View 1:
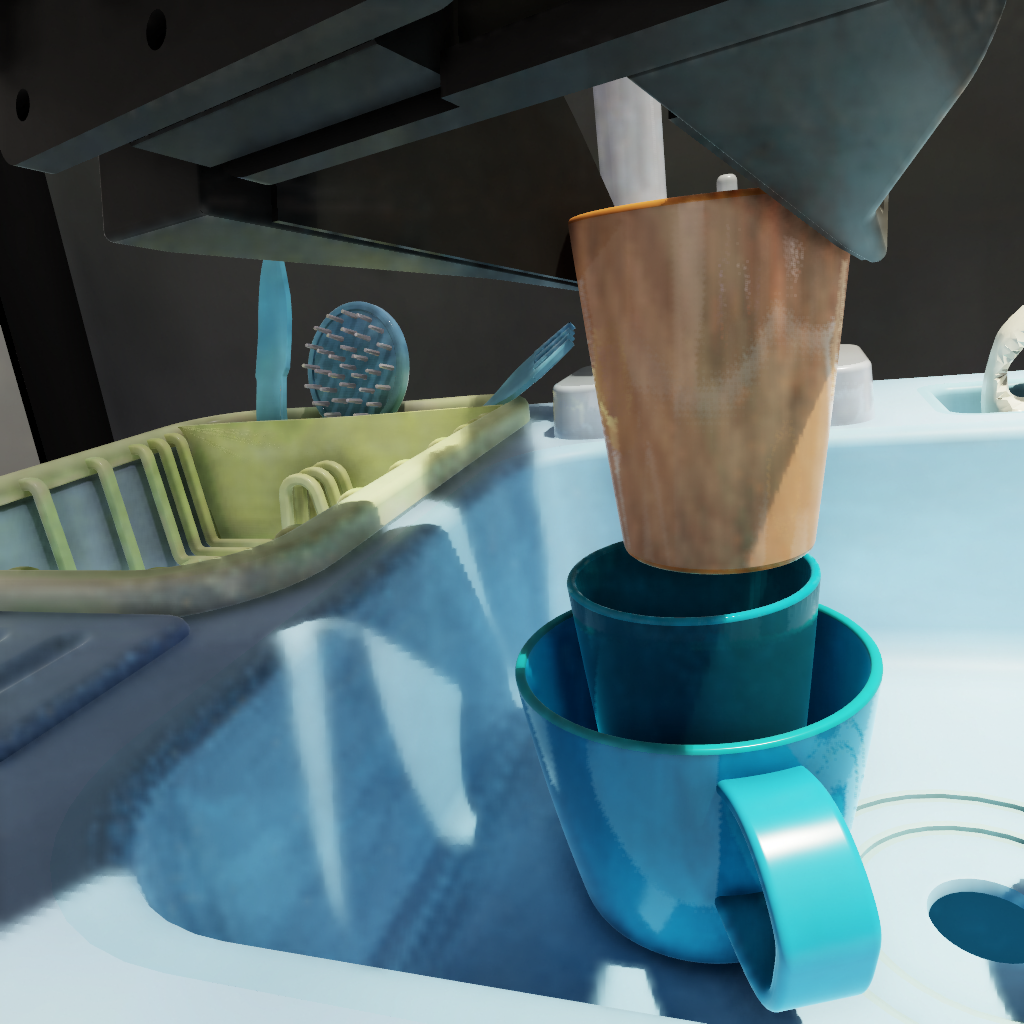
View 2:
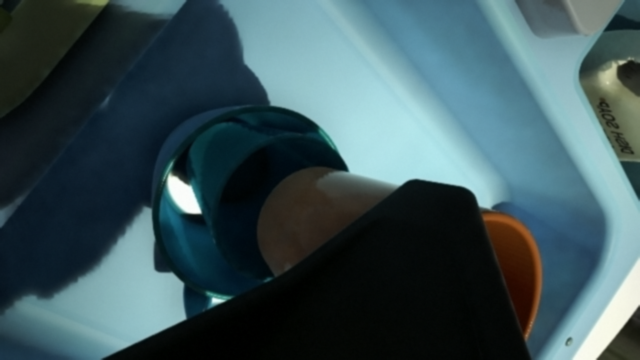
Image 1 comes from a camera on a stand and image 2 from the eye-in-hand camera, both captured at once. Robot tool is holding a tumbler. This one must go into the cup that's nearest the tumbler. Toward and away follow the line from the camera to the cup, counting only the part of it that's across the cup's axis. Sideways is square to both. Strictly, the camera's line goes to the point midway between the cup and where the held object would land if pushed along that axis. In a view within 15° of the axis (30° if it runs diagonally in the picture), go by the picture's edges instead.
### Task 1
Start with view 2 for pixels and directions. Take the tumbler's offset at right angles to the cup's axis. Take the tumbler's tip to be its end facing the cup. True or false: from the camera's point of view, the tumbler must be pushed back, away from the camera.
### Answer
False
